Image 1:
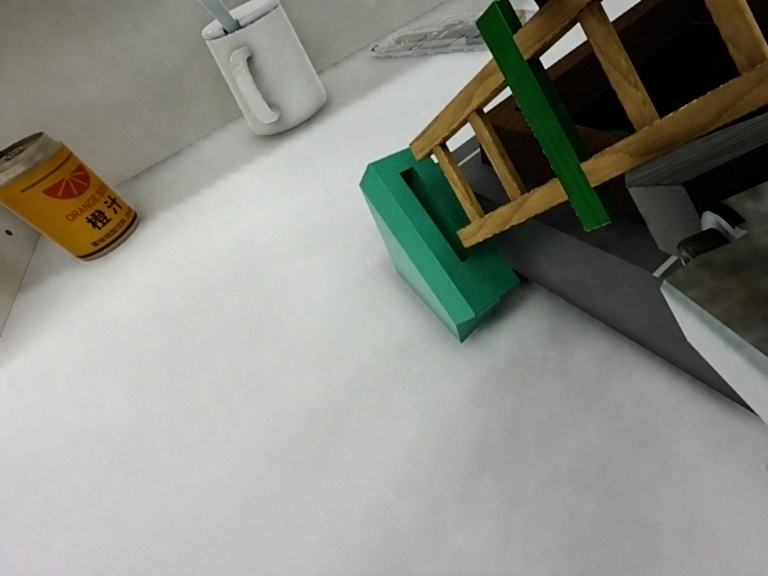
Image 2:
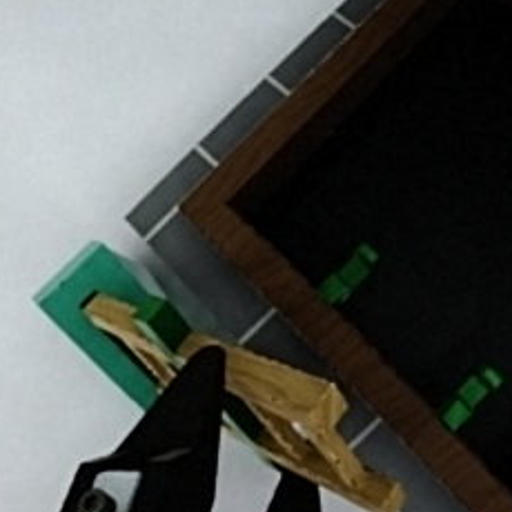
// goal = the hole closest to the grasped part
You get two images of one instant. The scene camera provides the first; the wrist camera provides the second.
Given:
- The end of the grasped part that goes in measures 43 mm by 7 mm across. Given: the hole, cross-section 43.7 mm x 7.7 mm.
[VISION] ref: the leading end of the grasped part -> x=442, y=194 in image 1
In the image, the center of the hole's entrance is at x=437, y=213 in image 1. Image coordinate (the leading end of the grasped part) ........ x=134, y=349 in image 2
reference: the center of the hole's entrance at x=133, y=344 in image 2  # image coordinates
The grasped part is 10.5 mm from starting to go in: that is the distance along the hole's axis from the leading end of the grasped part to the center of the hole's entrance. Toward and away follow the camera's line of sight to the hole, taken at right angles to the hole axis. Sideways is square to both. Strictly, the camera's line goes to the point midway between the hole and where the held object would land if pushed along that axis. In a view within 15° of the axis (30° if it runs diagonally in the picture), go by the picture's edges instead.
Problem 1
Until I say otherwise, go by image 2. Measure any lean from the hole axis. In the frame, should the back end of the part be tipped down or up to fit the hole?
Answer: up

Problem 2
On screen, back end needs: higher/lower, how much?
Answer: Higher, 2°

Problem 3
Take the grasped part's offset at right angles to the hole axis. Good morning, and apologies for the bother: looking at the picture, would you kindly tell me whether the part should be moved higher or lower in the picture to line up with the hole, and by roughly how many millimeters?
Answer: Lower, by 1 mm

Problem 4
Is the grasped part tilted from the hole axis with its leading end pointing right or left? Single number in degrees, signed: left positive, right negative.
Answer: 11

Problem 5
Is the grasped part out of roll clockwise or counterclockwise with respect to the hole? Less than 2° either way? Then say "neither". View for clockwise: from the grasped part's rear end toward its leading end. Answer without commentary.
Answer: neither
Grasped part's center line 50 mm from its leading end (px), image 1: x=565, y=106
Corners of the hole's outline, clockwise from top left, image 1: x=398, y=173, x=413, y=166, x=475, y=254, x=462, y=262
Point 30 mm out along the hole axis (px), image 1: x=478, y=168
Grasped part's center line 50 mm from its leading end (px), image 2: x=236, y=400
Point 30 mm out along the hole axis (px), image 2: x=165, y=369
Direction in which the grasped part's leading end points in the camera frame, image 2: [-0.52, -0.09, 0.85]
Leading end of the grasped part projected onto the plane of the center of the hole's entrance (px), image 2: x=124, y=341
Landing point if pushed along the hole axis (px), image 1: x=430, y=208

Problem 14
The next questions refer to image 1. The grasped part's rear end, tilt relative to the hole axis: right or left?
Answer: Right
